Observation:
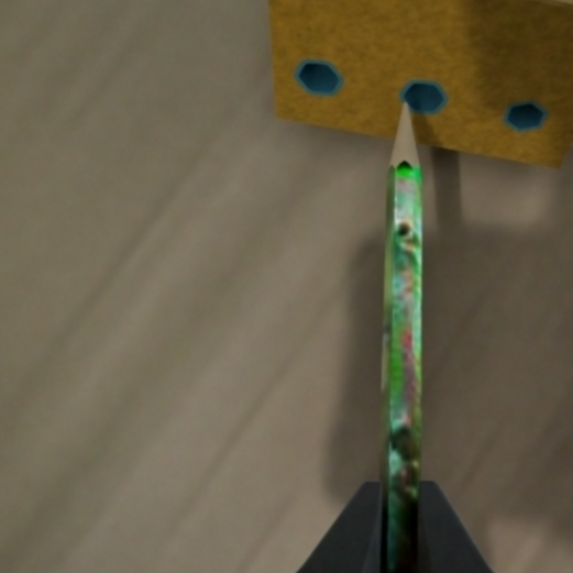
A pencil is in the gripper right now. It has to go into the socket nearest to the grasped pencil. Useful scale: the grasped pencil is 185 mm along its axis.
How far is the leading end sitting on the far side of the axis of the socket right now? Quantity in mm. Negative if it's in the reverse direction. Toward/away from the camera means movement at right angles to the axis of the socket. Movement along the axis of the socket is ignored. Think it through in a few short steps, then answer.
Leading end at (405, 103), socket at (423, 97)
Gap along the axis ≈ 6.4 mm
Pushed straight in, it lands at (408, 83)
Its miss has a component of 12.0 px closer to the camera
Scale that way ≈ 3.08 px/mm
Offset = 12.0 / 3.08 = 3.9 mm
Final answer: -3.9
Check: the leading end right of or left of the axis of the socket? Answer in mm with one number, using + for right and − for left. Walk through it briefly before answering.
Leading end at (405, 103), socket at (423, 97)
Gap along the axis ≈ 6.4 mm
Pushed straight in, it lands at (408, 83)
Its miss has a component of 17.0 px left
Scale that way ≈ 4.21 px/mm
Offset = 17.0 / 4.21 = 4.0 mm
Final answer: -4.0
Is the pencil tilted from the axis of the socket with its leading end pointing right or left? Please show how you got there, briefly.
Leading end at (405, 103)
50 mm back along its center line: (402, 304)
If it were straight, that would be at (378, 296)
The difference has a component of 25.2 px right
At about 5.05 px/mm, that's 25.2 / 5.05 = 5.0 mm
Its rear end leans asin(5.0 / 50) = 6° that way, so its leading end points left
Final answer: Left
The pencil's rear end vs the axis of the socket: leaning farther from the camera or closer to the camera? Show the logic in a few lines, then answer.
If it were straight, the pencil would be seen about 47° from end-on
It's seen about 51° from end-on
Its rear end leans 51 - 47 = 4° farther from the camera, so its leading end points closer to the camera
Final answer: Farther
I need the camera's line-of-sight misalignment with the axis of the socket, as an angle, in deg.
46°
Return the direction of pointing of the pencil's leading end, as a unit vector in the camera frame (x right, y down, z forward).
[0.00, -0.92, 0.39]
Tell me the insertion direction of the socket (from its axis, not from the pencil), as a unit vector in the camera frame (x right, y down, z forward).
[0.10, -0.89, 0.45]
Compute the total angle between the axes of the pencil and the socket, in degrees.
7°
